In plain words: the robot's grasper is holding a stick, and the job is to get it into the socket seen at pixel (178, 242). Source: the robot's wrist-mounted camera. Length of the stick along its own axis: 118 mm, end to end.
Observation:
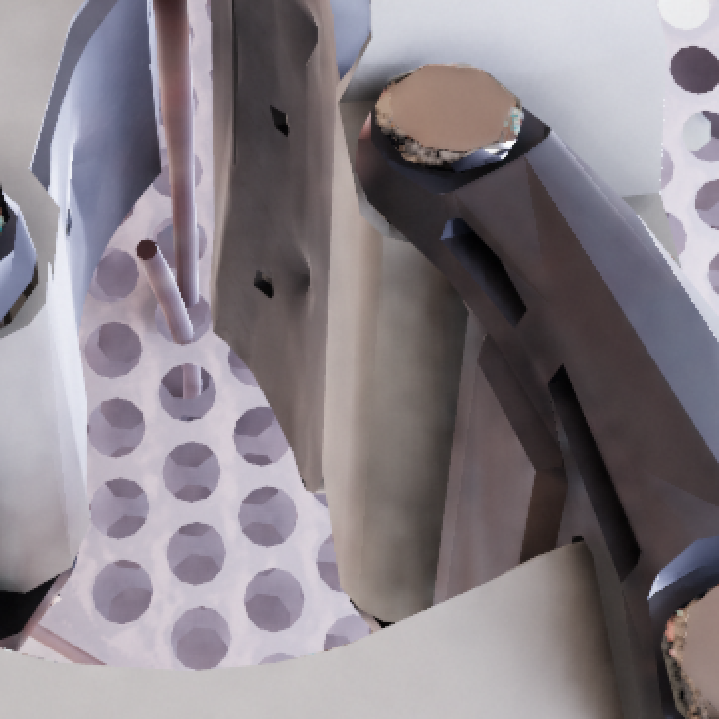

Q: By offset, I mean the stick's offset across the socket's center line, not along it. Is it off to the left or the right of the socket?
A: right
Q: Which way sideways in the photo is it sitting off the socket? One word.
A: right
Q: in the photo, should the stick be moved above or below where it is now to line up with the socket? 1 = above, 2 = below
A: 1
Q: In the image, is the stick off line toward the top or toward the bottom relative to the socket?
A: Toward the bottom
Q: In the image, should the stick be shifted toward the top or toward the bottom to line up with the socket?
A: Toward the top
